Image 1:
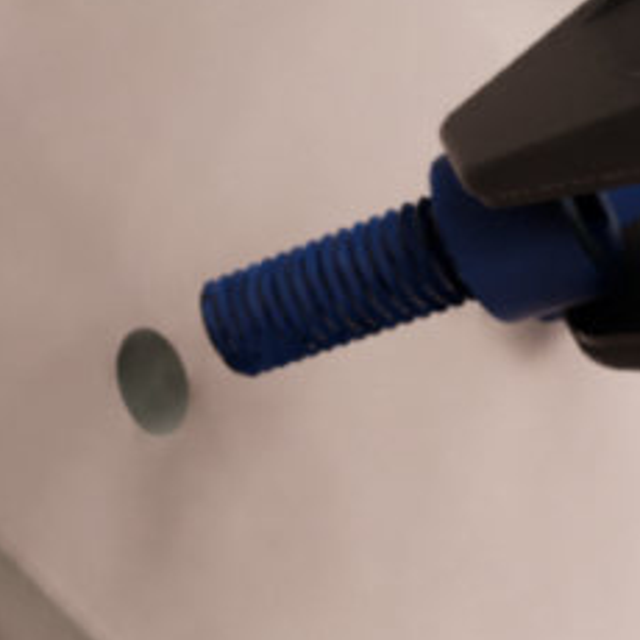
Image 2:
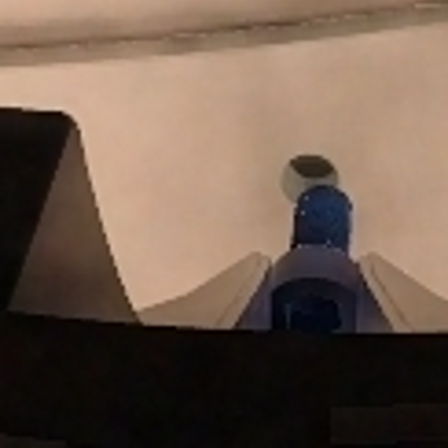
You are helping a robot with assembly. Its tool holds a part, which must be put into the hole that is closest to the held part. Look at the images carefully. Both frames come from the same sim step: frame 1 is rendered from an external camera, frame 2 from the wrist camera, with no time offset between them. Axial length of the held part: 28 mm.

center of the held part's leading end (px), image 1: (227, 329)
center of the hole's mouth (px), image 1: (154, 381)
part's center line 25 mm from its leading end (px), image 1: (539, 218)
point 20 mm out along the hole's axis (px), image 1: (365, 331)
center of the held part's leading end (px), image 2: (323, 206)
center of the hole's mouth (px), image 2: (309, 181)
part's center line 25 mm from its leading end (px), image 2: (313, 302)
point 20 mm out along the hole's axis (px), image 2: (301, 227)
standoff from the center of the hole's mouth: 9 mm
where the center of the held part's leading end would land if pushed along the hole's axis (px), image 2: (326, 187)
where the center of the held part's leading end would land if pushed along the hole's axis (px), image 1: (141, 352)
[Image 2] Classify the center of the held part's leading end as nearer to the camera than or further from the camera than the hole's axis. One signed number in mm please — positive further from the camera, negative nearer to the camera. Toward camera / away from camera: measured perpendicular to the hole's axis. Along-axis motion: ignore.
1
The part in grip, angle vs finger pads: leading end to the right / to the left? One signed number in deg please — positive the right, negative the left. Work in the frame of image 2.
3
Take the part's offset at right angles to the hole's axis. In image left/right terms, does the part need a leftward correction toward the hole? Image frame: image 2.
Yes
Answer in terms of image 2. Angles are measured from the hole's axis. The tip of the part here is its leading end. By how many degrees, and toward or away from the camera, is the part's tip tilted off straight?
11 degrees, toward the camera.
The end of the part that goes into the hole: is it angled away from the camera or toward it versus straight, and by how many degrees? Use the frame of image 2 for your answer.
Toward the camera, 11°
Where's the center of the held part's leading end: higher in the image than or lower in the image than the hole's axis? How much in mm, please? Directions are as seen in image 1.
higher, 3 mm
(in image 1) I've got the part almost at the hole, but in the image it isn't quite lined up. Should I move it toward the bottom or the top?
bottom
